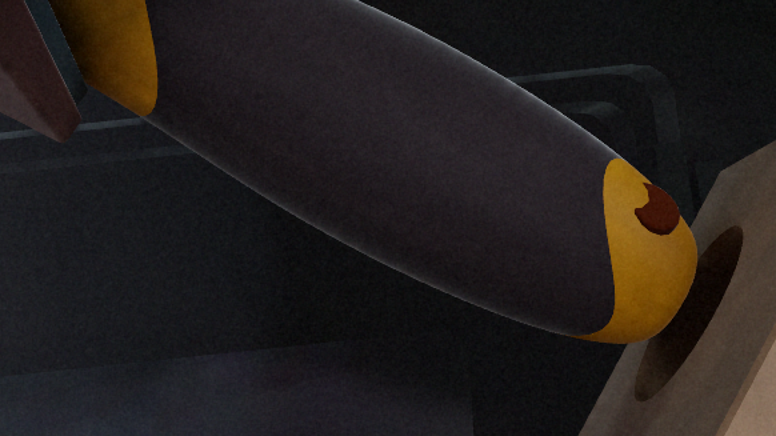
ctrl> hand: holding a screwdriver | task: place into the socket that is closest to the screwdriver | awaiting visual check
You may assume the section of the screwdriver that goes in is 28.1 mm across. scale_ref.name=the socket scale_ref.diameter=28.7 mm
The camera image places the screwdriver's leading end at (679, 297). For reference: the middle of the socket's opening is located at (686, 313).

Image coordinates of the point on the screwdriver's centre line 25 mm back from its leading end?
(526, 215)
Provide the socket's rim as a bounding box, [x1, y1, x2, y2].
[634, 225, 743, 402]
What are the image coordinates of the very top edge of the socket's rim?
(737, 225)
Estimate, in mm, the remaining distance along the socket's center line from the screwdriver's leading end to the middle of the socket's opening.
1.5 mm
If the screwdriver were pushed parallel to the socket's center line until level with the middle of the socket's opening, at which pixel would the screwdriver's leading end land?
(688, 303)
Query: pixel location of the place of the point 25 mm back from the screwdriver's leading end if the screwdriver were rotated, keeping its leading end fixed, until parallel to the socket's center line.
(528, 210)
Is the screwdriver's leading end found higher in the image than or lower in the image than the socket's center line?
Higher
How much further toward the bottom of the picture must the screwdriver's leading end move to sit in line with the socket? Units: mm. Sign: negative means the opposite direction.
1.5
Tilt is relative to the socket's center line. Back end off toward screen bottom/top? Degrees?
Toward screen bottom, 2°
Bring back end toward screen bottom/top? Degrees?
Toward screen top, 2°
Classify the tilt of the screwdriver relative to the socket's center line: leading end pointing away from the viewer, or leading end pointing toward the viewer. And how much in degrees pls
Away, 1 deg
